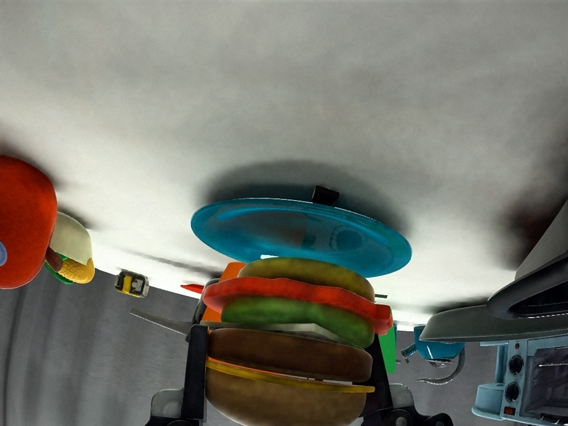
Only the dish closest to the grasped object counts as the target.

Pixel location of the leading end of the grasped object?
[305, 283]

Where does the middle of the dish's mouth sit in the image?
[298, 253]

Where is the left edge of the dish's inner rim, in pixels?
[203, 236]

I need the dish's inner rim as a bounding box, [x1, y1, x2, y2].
[200, 208, 401, 277]

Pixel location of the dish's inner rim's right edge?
[395, 266]

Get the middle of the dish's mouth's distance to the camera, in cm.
12.9 cm

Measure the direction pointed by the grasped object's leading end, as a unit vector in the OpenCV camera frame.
[0.17, -0.82, 0.54]

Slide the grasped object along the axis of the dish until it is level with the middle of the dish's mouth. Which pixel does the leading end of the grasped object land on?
[309, 257]

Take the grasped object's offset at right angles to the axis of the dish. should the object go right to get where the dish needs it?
no

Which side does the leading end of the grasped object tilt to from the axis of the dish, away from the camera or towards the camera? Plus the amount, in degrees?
Away, 9 degrees

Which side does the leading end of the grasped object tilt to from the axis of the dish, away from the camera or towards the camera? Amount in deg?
Away, 9 degrees

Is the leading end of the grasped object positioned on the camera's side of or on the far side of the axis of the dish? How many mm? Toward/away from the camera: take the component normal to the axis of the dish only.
Far side, 3.7 mm

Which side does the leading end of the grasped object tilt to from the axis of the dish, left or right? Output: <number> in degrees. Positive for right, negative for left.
0

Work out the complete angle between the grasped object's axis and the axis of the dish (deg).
9 degrees
